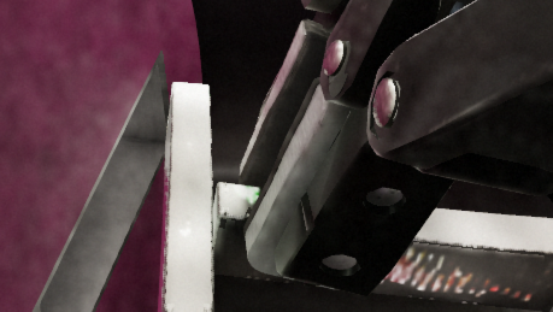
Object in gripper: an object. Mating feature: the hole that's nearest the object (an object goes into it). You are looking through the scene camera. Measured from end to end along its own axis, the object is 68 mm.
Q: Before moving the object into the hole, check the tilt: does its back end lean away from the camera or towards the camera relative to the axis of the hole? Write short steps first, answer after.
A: If it were straight, the object would be seen about 72° from end-on
It's seen about 93° from end-on
Its back end leans 93 - 72 = 21° away from the camera, so its leading end points towards the camera
Answer: away
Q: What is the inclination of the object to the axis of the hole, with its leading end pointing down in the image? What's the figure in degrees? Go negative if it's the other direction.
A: 2
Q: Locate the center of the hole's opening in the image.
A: (114, 201)
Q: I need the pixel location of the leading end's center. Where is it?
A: (162, 207)
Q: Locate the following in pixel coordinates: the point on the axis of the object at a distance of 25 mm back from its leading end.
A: (300, 221)
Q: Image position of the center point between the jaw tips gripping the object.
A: (292, 235)
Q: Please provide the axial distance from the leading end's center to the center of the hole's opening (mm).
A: 9.5
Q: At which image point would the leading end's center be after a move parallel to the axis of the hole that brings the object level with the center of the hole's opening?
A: (115, 200)
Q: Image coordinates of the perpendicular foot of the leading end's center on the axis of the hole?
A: (162, 208)
